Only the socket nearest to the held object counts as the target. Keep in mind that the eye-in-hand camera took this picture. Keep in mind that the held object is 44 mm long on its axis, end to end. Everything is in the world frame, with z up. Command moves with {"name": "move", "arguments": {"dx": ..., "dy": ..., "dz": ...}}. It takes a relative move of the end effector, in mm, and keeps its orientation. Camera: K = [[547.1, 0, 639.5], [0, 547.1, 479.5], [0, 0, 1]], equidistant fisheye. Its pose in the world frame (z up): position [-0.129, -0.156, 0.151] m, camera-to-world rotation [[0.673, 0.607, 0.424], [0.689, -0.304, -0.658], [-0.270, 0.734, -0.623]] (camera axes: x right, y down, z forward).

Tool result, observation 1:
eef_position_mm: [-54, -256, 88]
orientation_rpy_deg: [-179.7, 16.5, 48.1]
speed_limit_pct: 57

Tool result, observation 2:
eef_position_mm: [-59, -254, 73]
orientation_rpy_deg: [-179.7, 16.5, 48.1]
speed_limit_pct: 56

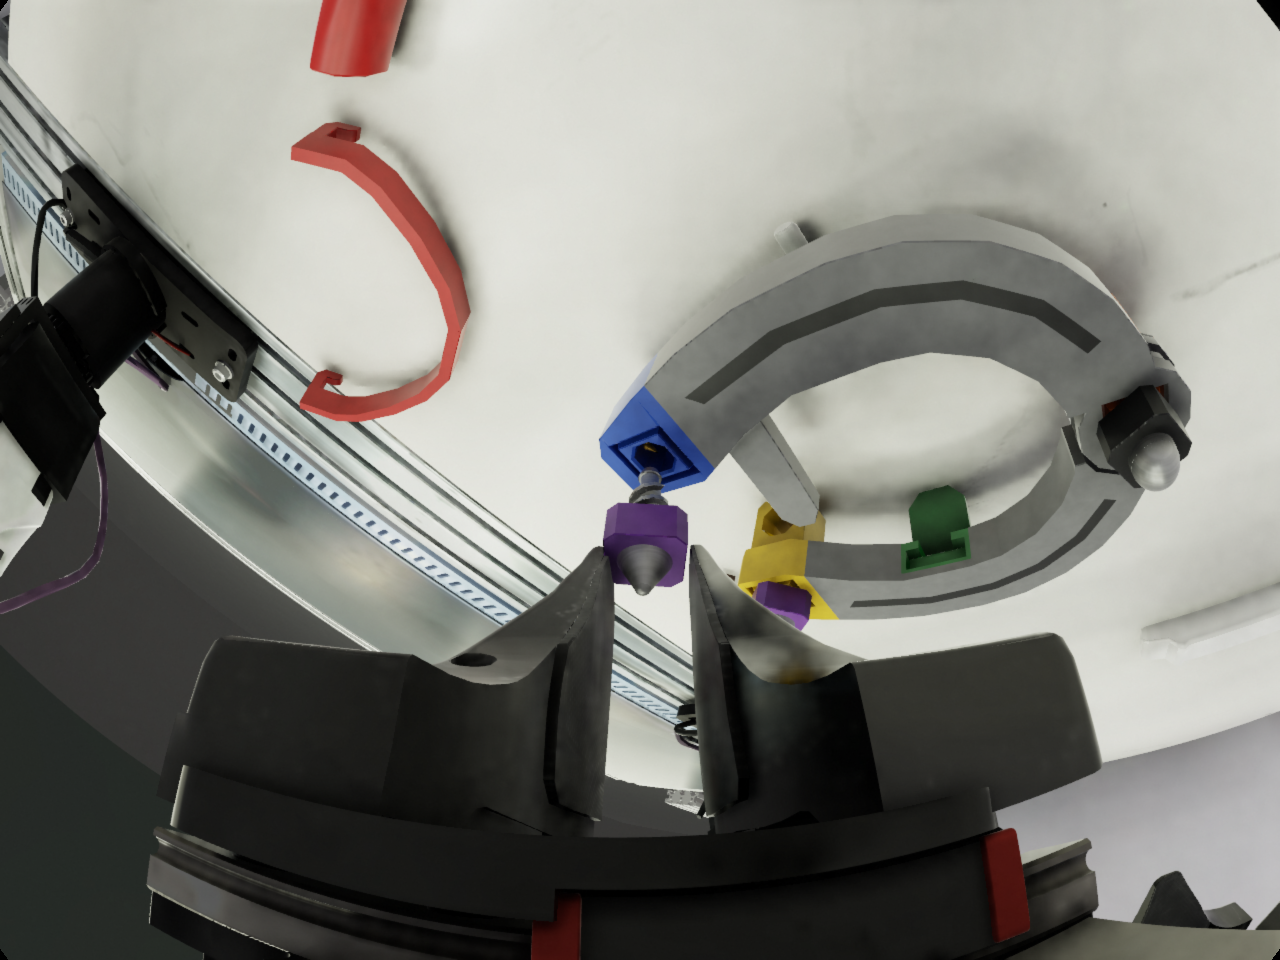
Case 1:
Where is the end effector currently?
[-59, -254, 73]
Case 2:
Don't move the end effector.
{"name": "move", "arguments": {"dx": 0, "dy": 0, "dz": 0}}
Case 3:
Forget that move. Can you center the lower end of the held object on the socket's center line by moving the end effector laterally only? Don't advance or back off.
{"name": "move", "arguments": {"dx": -3, "dy": 3, "dz": 0}}
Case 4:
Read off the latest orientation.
[-179.7, 16.5, 48.1]
